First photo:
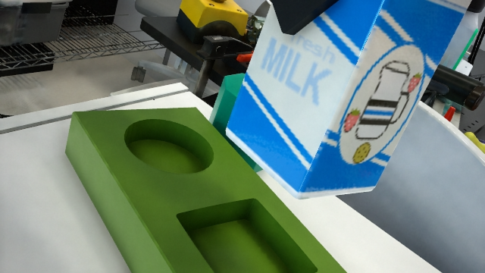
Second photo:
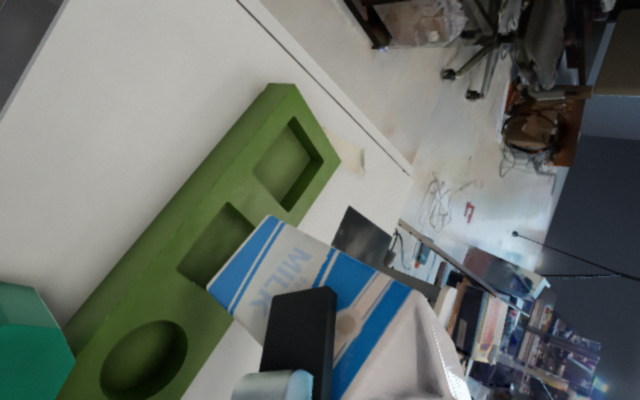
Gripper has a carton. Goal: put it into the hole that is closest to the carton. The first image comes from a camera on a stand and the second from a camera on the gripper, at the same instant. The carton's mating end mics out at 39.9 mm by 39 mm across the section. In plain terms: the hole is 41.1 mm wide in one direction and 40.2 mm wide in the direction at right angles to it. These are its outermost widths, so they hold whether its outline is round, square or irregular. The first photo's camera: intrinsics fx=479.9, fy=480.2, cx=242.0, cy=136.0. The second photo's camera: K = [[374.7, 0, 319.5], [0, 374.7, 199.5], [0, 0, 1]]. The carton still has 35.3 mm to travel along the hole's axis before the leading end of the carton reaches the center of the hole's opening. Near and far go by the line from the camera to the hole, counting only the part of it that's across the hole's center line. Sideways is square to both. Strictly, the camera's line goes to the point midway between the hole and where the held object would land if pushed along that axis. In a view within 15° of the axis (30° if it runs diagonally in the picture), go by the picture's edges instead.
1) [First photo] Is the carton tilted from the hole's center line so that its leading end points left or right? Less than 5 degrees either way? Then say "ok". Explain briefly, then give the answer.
Leading end at (297, 163)
50 mm back along its center line: (359, 22)
If it were straight, that would be at (364, 27)
The difference has a component of 6.8 px left
At about 3.44 px/mm, that's 6.8 / 3.44 = 2.0 mm
Its back end leans asin(2.0 / 50) = 2° that way, so its leading end points right
Answer: ok
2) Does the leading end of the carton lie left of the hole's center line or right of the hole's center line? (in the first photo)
Right
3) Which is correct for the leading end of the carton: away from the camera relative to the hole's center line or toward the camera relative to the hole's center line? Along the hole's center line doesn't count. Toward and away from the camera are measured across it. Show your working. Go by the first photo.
The first photo: leading end at (297, 163), hole at (246, 242)
The second photo: leading end at (262, 271), hole at (226, 253)
Let g be the gap along the axis, d the offset away from the first photo's camera, and s the offset to the right in the first photo
s ≈ 4.0 mm
In the first photo it looks 30.7 mm out along the axis: 0.77 g + 0.64 d - 0.01 s = 30.7
In the second photo it looks 17.3 mm out along the axis: 0.64 g - 0.68 d - 0.36 s = 17.3
Solving: g = 35.3 mm, d = 5.6 mm
Answer: Away
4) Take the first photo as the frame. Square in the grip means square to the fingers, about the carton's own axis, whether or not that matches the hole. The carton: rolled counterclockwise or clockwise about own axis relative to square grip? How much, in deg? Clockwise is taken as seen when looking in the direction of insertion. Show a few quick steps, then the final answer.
Across its leading end, its midline runs from (263, 135) to (337, 197)
Square in the fingers, that would run from (262, 135) to (338, 197)
So it's rolled about 2° clockwise
Answer: Clockwise, 2 degrees
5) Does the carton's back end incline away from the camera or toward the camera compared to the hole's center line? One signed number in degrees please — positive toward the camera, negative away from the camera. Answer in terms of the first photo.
-7
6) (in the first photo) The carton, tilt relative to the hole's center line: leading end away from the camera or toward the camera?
Toward
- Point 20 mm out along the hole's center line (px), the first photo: (266, 201)
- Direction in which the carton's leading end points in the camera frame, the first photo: [-0.33, 0.87, 0.37]
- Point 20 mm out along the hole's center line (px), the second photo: (250, 266)
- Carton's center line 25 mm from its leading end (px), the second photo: (295, 296)
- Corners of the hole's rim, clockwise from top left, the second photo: (227, 200), (269, 240), (225, 303), (172, 269)
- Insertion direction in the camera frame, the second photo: [-0.73, -0.22, 0.65]
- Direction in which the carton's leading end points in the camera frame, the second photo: [-0.64, -0.25, 0.72]
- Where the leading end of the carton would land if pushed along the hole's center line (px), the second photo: (218, 247)
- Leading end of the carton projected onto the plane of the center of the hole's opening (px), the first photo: (261, 238)
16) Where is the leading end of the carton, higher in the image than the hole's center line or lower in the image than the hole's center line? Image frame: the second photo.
Higher
